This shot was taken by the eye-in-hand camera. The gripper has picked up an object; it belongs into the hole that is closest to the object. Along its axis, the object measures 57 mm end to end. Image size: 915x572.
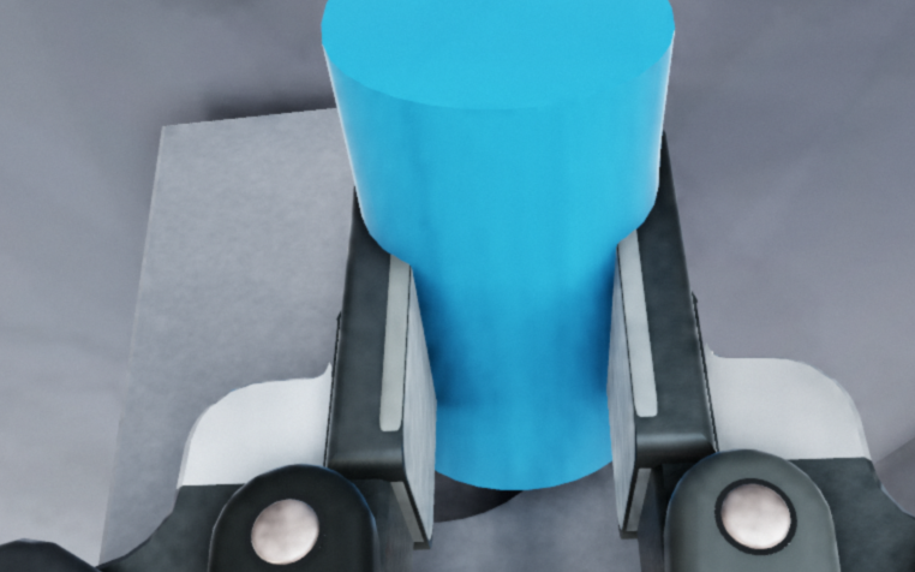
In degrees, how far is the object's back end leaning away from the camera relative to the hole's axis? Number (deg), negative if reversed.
4.2

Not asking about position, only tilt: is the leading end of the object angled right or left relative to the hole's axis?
Left
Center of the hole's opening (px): (438,440)
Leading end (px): (520,407)
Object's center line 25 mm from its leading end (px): (519,281)
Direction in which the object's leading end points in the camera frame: [0.01, 0.61, 0.79]
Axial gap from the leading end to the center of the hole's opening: 12.1 mm
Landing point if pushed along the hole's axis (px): (523,448)
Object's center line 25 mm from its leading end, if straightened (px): (513,295)
